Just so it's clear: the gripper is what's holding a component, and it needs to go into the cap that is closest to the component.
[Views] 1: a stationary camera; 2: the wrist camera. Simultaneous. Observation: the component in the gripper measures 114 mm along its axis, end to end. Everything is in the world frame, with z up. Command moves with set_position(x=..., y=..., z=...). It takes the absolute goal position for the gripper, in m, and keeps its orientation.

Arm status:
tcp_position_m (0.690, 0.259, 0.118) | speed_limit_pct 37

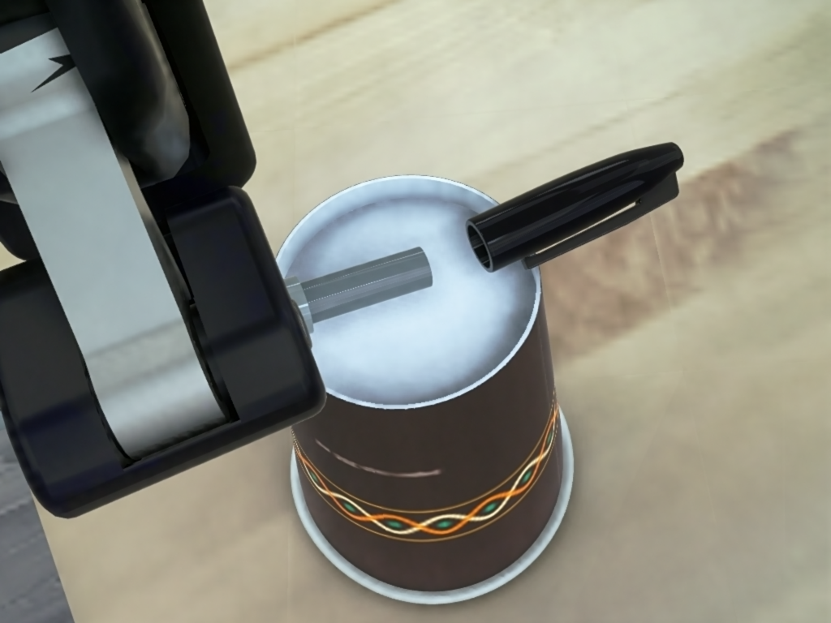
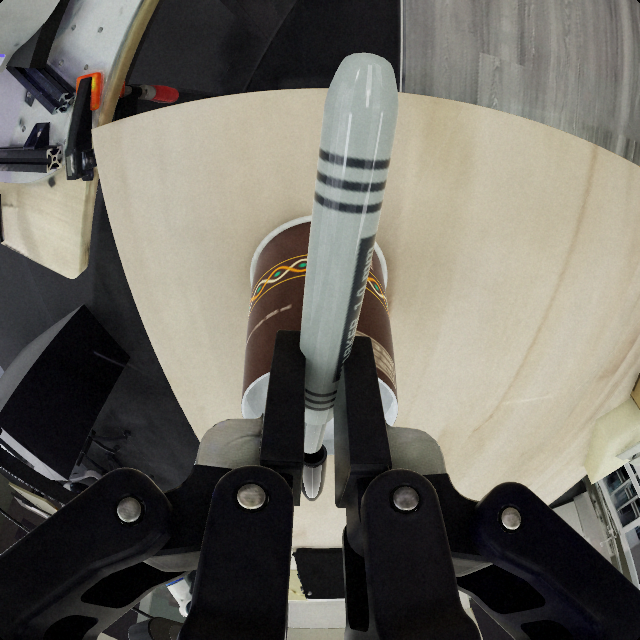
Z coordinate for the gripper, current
0.118
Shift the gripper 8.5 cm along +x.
set_position(x=0.775, y=0.259, z=0.118)
